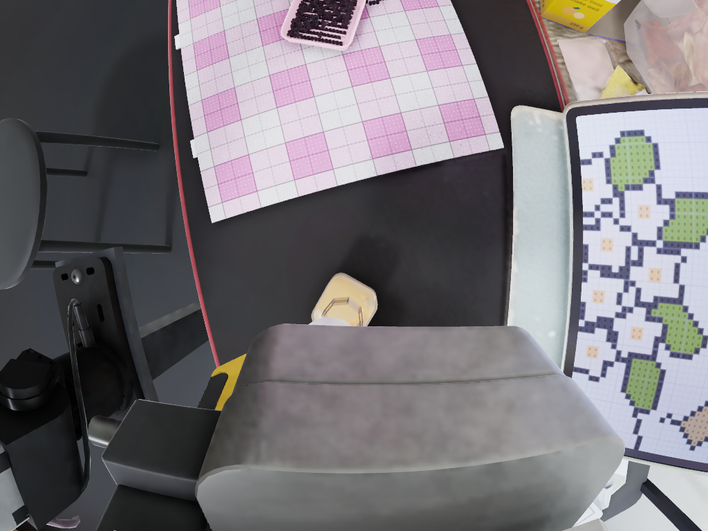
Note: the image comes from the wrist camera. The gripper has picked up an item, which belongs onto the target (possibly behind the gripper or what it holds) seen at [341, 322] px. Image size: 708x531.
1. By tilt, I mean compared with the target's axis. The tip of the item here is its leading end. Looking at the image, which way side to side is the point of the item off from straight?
Left

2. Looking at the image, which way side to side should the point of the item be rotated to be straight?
Right

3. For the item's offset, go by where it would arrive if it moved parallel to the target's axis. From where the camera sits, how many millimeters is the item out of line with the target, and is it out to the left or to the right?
2.3 mm, to the left

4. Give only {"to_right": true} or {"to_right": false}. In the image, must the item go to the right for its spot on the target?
{"to_right": true}

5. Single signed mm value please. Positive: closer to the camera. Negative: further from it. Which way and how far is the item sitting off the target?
-3.2

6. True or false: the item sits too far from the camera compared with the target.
True

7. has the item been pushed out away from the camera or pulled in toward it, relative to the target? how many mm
pushed out away from the camera, 3.2 mm
